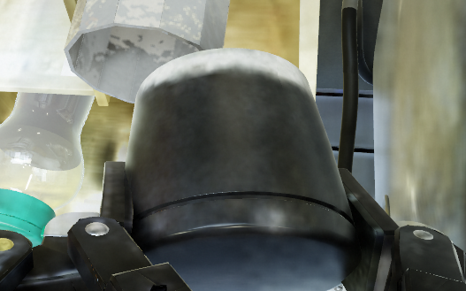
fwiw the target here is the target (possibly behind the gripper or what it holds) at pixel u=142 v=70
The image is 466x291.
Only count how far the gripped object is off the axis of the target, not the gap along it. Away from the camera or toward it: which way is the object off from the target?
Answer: toward
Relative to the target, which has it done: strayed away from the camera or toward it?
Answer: toward
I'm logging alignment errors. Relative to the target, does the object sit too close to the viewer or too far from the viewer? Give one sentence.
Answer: It sits too close to the viewer.
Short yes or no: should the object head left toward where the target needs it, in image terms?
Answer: Yes
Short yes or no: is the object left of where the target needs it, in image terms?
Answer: No
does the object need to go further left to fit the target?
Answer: yes
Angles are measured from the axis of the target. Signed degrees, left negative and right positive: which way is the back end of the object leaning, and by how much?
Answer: +9°
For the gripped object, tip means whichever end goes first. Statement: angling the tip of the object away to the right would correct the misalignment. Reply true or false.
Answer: true
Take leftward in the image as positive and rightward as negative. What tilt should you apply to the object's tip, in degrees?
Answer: -9°
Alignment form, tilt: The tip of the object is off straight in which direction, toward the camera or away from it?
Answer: The tip is off straight by 6° away from the camera.
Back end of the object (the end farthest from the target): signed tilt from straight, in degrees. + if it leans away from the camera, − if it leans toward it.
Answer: -6°
